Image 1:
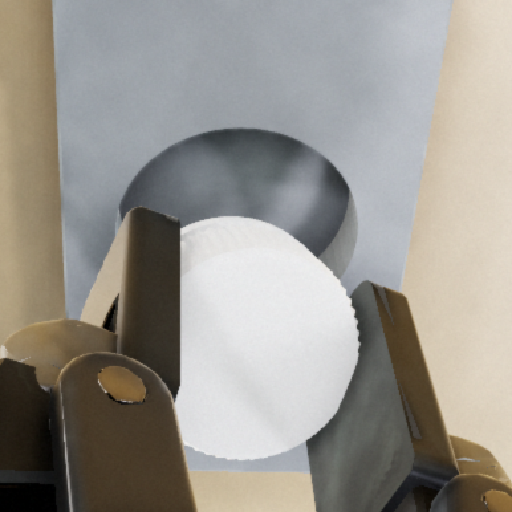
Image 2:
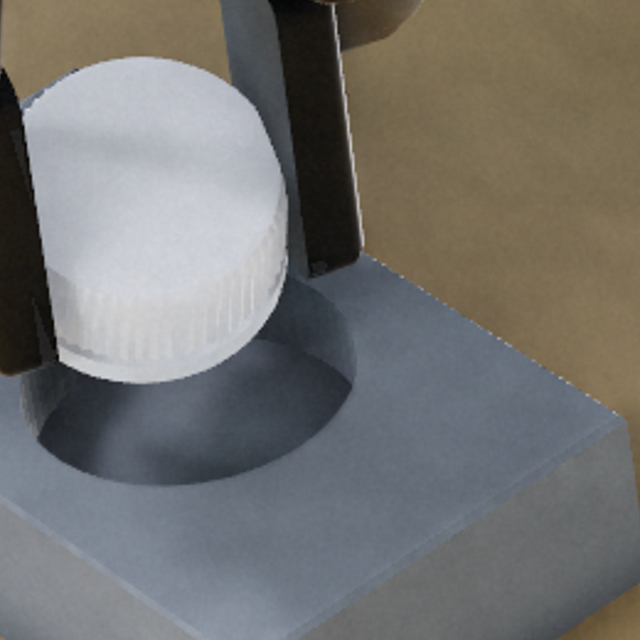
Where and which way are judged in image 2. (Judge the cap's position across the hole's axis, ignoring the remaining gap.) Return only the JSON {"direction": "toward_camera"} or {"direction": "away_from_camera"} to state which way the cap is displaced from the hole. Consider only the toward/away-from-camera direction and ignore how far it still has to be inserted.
{"direction": "away_from_camera"}

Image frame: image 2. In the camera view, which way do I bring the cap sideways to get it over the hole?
To the right

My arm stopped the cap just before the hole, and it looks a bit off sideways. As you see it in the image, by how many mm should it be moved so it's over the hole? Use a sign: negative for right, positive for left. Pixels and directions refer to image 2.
-2.8 mm

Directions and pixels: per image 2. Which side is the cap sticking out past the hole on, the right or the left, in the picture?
left

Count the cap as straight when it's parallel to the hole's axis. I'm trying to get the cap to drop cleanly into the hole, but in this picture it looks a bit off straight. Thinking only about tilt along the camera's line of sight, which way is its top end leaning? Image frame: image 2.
Toward the camera

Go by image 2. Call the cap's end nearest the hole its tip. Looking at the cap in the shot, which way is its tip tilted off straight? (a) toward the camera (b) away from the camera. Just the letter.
b

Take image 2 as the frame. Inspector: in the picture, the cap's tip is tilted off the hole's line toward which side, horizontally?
Left

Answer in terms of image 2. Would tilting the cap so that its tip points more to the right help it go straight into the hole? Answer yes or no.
yes
